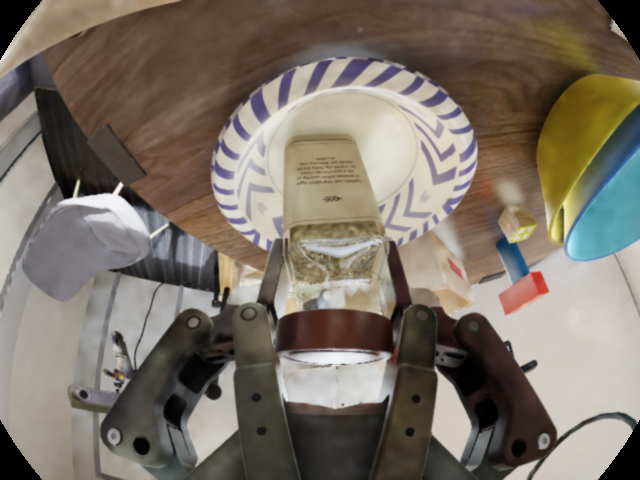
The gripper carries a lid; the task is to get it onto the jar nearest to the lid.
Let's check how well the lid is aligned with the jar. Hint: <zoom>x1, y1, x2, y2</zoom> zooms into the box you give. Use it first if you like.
<zoom>220, 230, 410, 420</zoom>
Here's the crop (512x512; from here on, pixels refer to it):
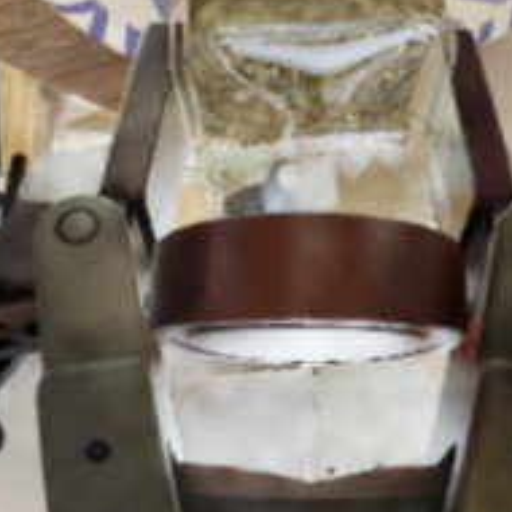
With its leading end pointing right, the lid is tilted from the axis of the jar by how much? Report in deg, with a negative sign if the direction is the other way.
7
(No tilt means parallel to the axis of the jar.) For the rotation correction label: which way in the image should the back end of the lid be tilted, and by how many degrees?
Right, 7°
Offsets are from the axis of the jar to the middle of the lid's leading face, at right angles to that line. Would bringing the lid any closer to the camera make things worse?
Yes
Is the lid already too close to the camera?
Yes
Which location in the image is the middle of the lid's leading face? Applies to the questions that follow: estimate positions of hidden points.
[308, 261]
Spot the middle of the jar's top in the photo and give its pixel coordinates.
[330, 245]
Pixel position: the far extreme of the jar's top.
[332, 274]
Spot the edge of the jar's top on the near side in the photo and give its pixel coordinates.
[327, 204]
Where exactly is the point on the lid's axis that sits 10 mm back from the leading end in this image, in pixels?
[306, 331]
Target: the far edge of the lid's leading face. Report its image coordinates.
[314, 294]
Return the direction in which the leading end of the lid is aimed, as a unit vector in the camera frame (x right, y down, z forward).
[0.04, -0.82, 0.57]
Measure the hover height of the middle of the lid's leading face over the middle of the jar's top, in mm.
3.7 mm
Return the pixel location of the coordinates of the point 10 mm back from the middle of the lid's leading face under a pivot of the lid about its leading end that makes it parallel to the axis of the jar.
[316, 331]
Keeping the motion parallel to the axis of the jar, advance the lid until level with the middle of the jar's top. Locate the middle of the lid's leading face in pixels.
[305, 236]
